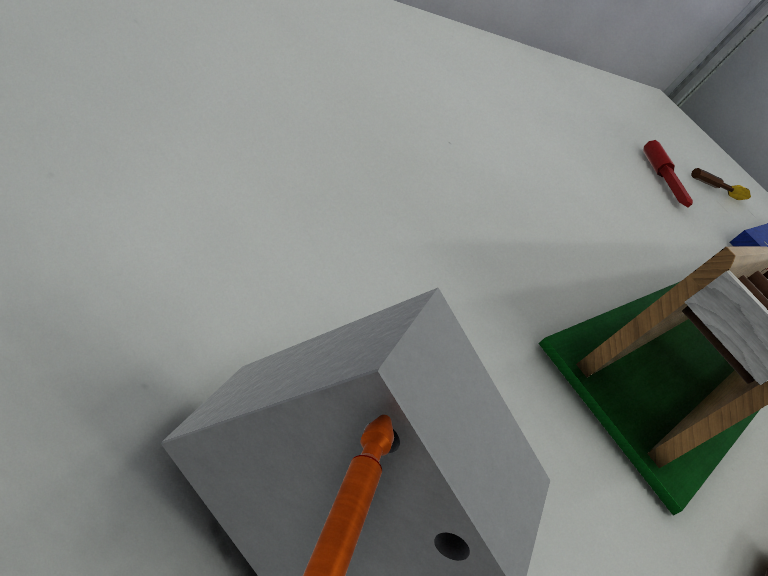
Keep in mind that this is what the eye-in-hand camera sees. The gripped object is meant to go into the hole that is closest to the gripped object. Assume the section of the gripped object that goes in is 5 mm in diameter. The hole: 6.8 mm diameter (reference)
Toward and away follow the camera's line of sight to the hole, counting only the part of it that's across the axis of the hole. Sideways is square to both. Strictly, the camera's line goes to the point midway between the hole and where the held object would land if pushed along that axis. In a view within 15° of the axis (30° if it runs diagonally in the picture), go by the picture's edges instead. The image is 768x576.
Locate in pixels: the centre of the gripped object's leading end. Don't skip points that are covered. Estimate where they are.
x=385, y=418

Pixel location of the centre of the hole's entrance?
x=381, y=437

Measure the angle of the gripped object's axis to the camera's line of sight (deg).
42.8

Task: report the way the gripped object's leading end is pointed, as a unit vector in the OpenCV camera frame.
[0.25, -0.47, 0.85]

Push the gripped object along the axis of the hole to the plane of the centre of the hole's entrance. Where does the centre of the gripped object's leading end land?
x=389, y=412

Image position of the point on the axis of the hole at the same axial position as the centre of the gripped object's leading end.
x=378, y=443

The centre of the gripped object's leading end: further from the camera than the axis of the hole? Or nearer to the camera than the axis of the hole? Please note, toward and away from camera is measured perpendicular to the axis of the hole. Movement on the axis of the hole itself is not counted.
nearer

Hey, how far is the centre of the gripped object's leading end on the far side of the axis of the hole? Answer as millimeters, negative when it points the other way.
-6.0

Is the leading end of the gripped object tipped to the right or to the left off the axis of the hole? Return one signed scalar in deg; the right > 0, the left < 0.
-7.8

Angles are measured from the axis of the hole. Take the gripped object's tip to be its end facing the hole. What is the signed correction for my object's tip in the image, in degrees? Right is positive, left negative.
7.8°
